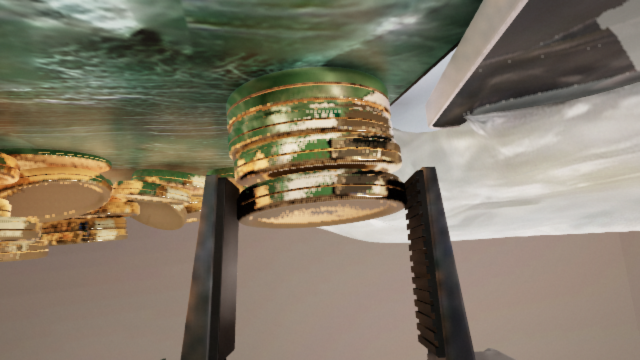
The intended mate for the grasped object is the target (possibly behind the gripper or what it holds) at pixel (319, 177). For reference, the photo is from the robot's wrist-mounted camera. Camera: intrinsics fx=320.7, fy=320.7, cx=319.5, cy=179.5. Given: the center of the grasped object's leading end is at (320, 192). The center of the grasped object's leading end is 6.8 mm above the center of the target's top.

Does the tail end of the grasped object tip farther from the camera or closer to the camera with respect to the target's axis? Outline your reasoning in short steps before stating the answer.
If it were straight, the grasped object would be seen about 85° from end-on
It's seen about 77° from end-on
Its tail end leans 85 - 77 = 8° closer to the camera, so its leading end points farther from the camera
Answer: closer
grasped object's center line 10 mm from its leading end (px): (322, 214)
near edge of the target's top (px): (318, 164)
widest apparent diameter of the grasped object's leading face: 162 px
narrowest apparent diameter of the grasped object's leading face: 37 px
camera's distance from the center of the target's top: 14.5 cm
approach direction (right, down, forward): [-0.09, -0.99, 0.12]
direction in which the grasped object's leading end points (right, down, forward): [-0.09, -0.96, 0.26]
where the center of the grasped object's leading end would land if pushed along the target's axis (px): (319, 177)
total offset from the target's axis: 0.1 mm
